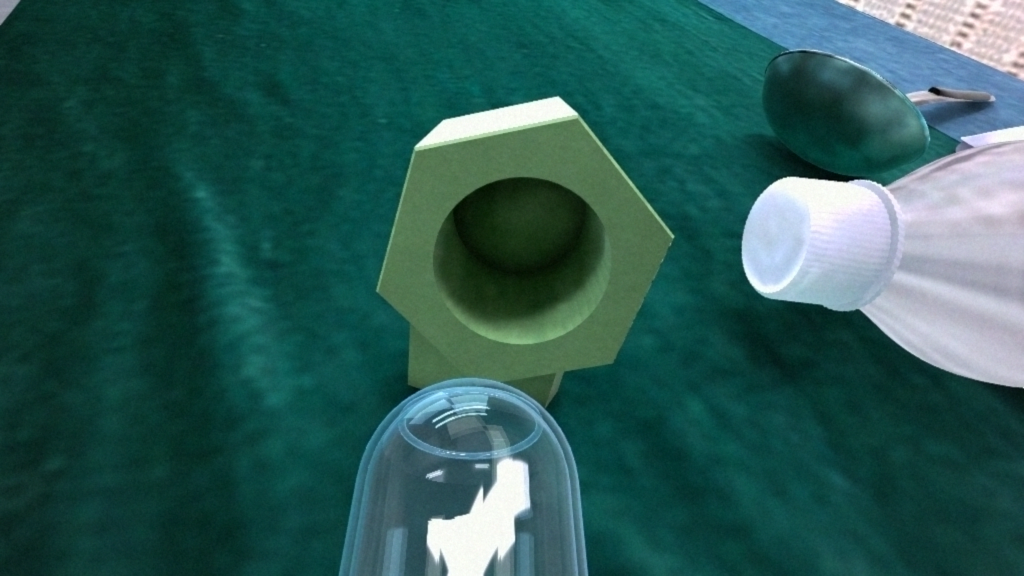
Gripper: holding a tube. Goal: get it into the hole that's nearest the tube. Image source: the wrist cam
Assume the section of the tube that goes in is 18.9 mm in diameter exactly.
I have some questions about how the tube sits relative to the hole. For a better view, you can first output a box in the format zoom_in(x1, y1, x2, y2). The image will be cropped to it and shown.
zoom_in(260, 46, 790, 576)
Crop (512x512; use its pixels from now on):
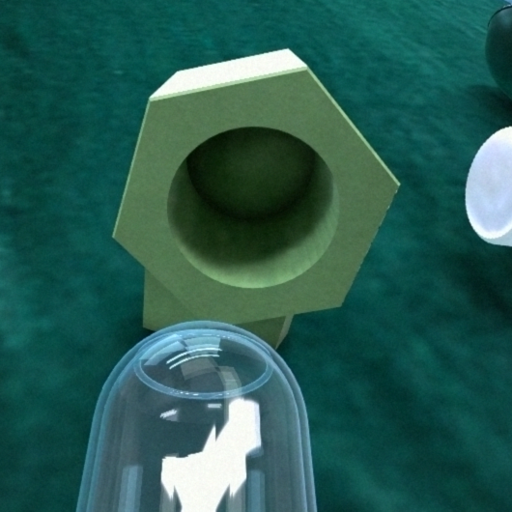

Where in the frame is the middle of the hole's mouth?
(253, 212)

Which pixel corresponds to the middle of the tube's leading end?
(205, 335)

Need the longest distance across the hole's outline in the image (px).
172 px

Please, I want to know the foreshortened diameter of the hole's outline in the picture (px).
161 px

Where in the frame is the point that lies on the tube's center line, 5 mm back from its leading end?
(203, 381)

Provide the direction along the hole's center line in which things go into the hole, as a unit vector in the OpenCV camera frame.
[0.00, -0.40, 0.92]

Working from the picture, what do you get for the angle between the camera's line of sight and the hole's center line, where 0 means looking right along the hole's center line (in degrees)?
21°

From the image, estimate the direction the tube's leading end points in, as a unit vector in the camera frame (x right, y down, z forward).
[-0.01, -0.75, 0.66]

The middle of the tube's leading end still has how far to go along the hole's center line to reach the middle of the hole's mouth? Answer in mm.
20.9 mm

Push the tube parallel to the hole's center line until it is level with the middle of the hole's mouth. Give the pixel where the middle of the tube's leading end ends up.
(215, 248)

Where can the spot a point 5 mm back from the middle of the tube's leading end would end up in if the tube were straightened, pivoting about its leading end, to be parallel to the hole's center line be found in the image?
(201, 366)

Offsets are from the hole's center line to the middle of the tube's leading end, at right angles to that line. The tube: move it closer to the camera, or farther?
Closer

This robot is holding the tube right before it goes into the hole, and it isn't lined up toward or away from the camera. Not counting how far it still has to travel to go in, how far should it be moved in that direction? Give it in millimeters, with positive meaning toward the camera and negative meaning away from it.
+5.5 mm

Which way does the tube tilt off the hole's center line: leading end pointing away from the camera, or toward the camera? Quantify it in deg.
Toward, 25°

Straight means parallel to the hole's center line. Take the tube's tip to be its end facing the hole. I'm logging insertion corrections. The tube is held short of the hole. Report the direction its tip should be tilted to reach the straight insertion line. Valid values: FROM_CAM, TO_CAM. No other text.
FROM_CAM

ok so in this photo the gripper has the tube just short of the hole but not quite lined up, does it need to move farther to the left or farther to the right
farther to the right

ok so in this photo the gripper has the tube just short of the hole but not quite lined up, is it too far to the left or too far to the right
too far to the left

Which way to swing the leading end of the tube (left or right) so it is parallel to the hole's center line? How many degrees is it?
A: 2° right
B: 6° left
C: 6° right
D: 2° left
A

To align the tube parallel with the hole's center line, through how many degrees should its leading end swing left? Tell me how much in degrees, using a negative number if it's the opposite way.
-2

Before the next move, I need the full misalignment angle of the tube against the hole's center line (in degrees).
25°
